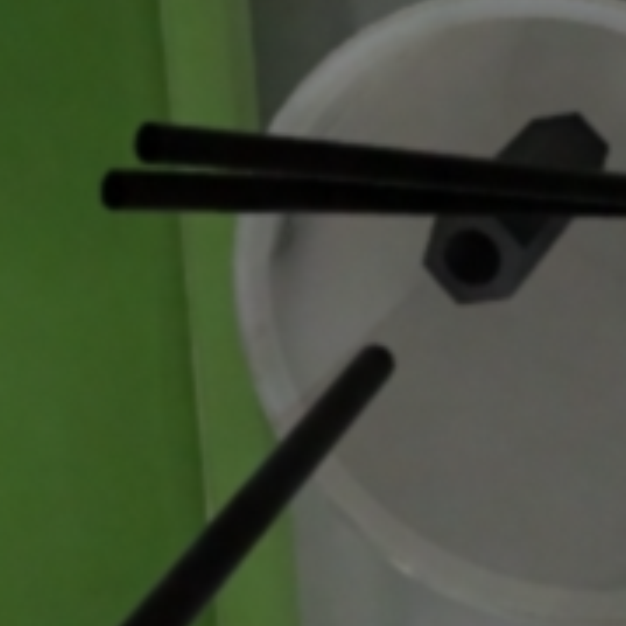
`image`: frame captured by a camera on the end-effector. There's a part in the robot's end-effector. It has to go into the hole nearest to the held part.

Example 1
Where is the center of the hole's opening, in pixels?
(472, 257)
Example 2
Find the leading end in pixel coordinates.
(376, 362)
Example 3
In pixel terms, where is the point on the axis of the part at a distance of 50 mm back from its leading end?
(199, 574)
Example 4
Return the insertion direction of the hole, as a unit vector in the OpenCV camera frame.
[0.36, -0.20, 0.91]
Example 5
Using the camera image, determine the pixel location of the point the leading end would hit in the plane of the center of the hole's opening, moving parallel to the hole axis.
(471, 256)
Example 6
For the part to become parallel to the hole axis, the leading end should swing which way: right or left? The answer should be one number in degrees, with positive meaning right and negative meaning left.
+3
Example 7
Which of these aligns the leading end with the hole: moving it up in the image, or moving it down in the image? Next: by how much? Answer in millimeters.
down, 0.1 mm
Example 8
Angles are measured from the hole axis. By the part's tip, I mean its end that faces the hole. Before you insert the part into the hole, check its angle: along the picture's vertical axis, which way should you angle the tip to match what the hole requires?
Up
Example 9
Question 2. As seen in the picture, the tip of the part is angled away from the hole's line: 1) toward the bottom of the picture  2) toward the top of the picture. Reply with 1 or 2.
1
